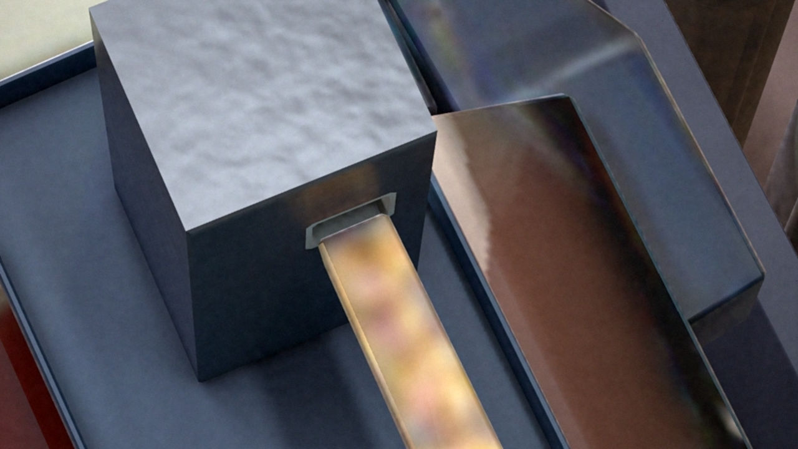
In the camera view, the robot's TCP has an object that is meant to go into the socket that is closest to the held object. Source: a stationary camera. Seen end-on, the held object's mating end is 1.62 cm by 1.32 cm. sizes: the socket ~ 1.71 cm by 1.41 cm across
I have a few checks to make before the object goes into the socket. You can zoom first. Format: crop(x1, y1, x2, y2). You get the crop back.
crop(210, 69, 590, 449)
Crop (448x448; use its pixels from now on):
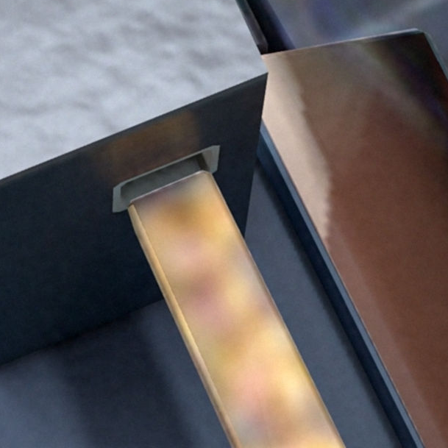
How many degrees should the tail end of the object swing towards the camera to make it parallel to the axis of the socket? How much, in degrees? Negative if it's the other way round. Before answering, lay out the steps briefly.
Leading end at (170, 197)
30 mm back along its center line: (238, 345)
If it were straight, that would be at (240, 352)
The difference has a component of 5.8 px nearer to the camera
At about 1.35 px/mm, that's 5.8 / 1.35 = 4.3 mm
Its tail end leans asin(4.3 / 30) = 8° that way, so its leading end points further from the camera
=> -8
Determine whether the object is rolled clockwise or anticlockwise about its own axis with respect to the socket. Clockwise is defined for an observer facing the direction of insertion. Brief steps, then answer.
Across its leading end, its midline runs from (128, 215) to (211, 179)
Matched to the socket, that would run from (128, 213) to (211, 181)
So it's rolled about 5° anticlockwise
=> anticlockwise
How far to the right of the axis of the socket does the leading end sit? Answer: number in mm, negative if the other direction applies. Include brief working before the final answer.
Leading end at (170, 197), socket at (165, 179)
Gap along the axis ≈ 3.4 mm
Pushed straight in, it lands at (162, 180)
Its miss has a component of 3.4 px to the left
Scale that way ≈ 5.81 px/mm
Offset = 3.4 / 5.81 = 0.6 mm
=> -0.6
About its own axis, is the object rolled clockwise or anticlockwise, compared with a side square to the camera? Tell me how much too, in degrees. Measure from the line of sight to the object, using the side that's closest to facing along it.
clockwise, 3°
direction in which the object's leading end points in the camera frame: [-0.39, -0.83, 0.40]
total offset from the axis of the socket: 0.6 mm
